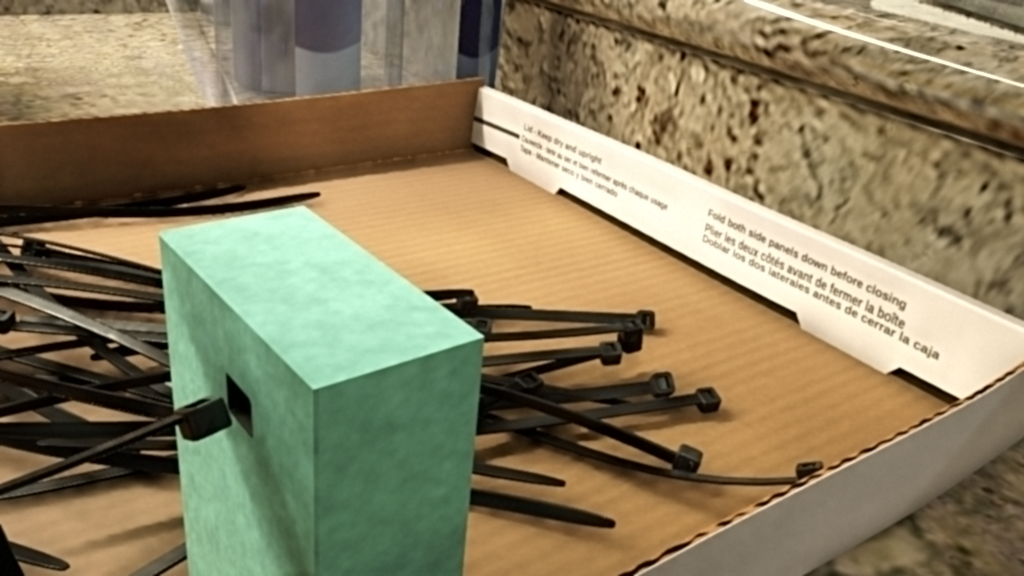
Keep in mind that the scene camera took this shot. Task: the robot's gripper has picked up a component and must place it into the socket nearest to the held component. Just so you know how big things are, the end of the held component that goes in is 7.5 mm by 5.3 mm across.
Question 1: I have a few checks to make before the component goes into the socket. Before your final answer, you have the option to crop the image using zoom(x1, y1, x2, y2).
zoom(0, 290, 270, 560)
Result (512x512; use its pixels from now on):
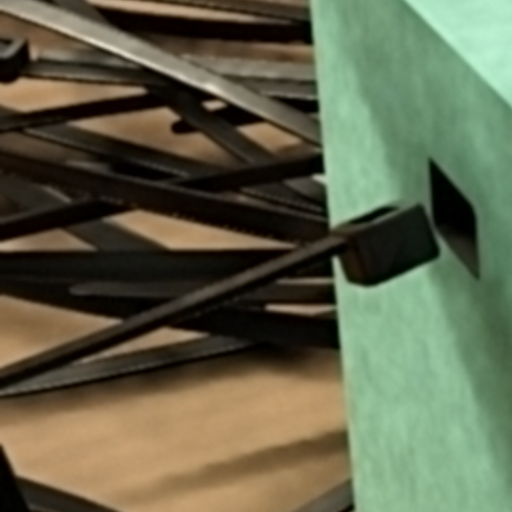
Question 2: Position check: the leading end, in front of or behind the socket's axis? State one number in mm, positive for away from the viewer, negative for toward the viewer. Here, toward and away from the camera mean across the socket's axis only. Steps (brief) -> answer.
Leading end at (425, 225), socket at (453, 217)
Gap along the axis ≈ 2.6 mm
Pushed straight in, it lands at (453, 216)
Its miss has a component of 0.6 px toward the viewer
Scale that way ≈ 3.75 px/mm
Offset = 0.6 / 3.75 = 0.2 mm
=> -0.2
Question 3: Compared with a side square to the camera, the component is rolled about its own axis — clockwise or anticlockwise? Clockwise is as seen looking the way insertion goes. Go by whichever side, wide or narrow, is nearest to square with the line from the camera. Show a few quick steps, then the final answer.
Across its leading end, its midline runs from (416, 197) to (433, 252)
Square to the camera, that would run from (414, 197) to (435, 252)
So it's rolled about 10° clockwise
=> clockwise
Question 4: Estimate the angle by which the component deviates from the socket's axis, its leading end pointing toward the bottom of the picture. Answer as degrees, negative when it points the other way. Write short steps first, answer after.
Leading end at (425, 225)
30 mm back along its center line: (51, 368)
If it were straight, that would be at (43, 341)
The difference has a component of 28.3 px toward the bottom of the picture
At about 13.14 px/mm, that's 28.3 / 13.14 = 2.2 mm
Its rear end leans asin(2.2 / 30) = 4° that way, so its leading end points toward the top of the picture
=> -4
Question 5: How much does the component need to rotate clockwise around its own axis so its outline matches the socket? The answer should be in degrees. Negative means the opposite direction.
+27
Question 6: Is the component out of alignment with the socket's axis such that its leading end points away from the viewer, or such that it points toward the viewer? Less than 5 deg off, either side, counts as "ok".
ok
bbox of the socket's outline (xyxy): [429, 158, 477, 278]
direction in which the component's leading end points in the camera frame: [0.77, -0.29, 0.58]
